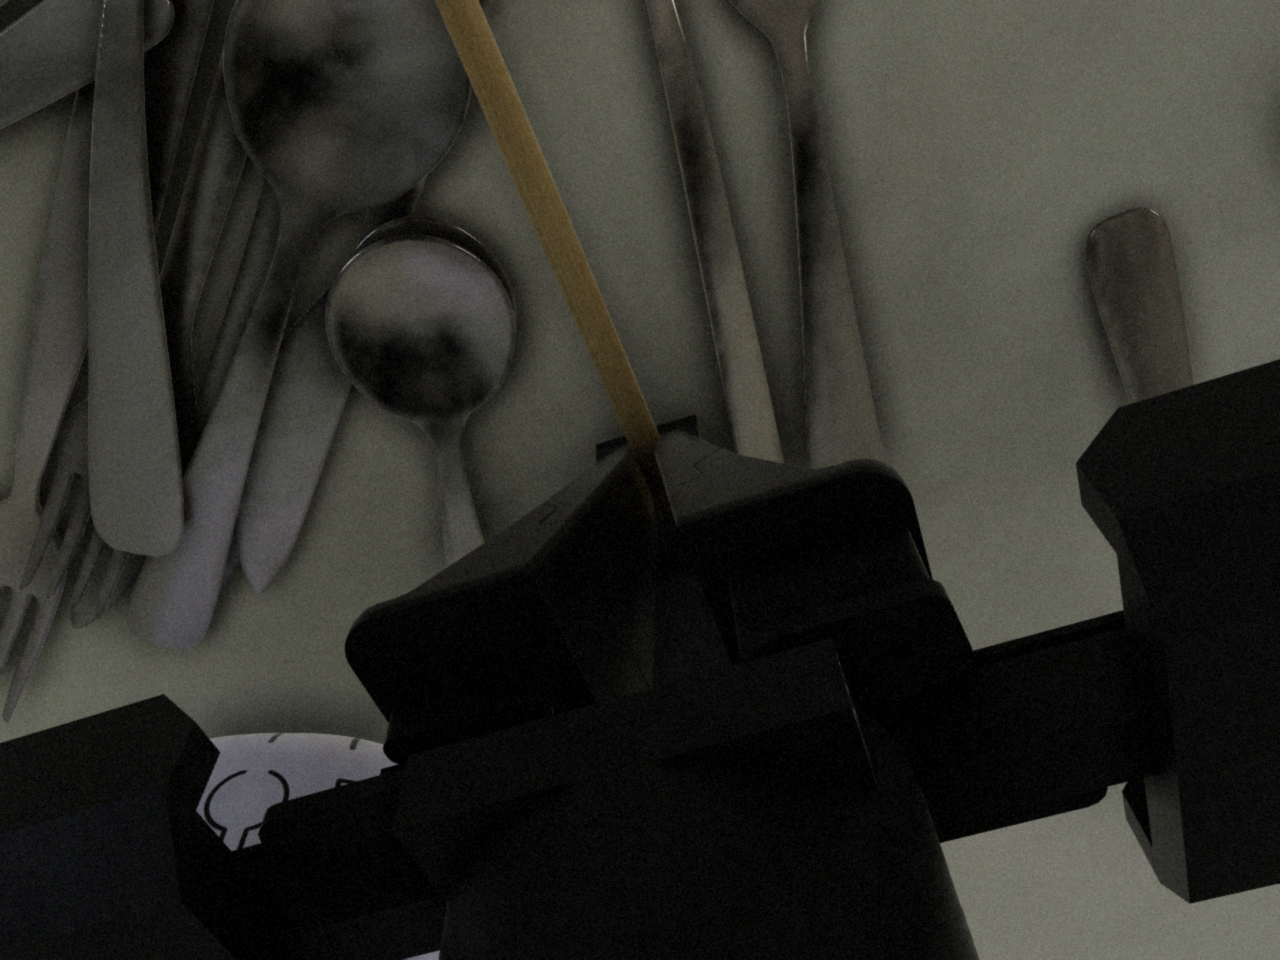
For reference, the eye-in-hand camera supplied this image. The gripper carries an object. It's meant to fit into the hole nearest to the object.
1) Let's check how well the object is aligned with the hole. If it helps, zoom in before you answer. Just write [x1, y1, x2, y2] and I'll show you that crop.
[580, 400, 730, 550]
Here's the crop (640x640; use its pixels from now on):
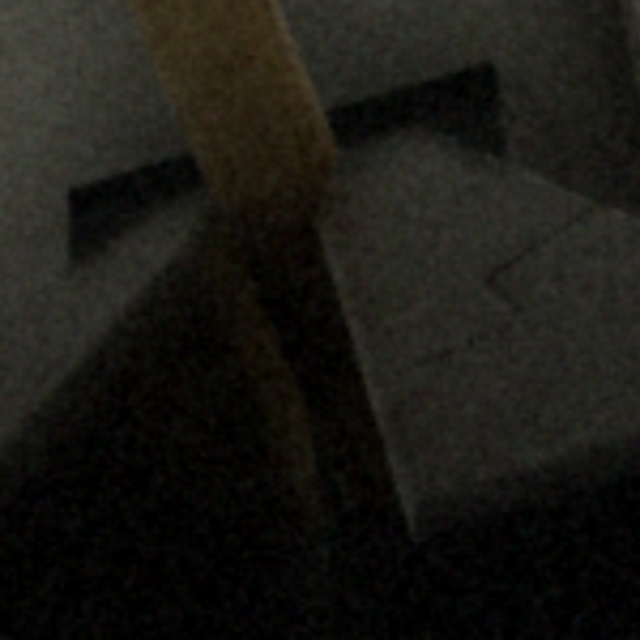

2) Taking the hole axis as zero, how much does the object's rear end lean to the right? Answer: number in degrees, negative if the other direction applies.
-2

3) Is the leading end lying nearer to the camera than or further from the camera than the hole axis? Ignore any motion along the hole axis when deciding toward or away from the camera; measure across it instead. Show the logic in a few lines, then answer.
Leading end at (402, 469), hole at (398, 460)
Gap along the axis ≈ 0.6 mm
Pushed straight in, it lands at (406, 478)
Its miss has a component of 19.8 px nearer to the camera
Scale that way ≈ 11.39 px/mm
Offset = 19.8 / 11.39 = 1.7 mm
=> nearer

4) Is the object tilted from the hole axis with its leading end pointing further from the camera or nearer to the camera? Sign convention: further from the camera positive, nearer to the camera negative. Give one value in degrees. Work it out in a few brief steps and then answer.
If it were straight, the object would be seen about 57° from end-on
It's seen about 51° from end-on
Its rear end leans 57 - 51 = 6° nearer to the camera, so its leading end points further from the camera
=> 6

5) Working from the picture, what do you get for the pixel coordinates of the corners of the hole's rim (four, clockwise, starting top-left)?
(316, 437), (471, 392), (483, 483), (323, 530)

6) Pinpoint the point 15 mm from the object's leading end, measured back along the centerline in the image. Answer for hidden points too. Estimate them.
(302, 235)

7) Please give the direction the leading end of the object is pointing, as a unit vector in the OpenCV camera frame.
[0.32, 0.73, 0.60]

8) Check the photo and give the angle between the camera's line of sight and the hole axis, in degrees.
57

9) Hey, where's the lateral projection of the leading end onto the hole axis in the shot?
(395, 451)
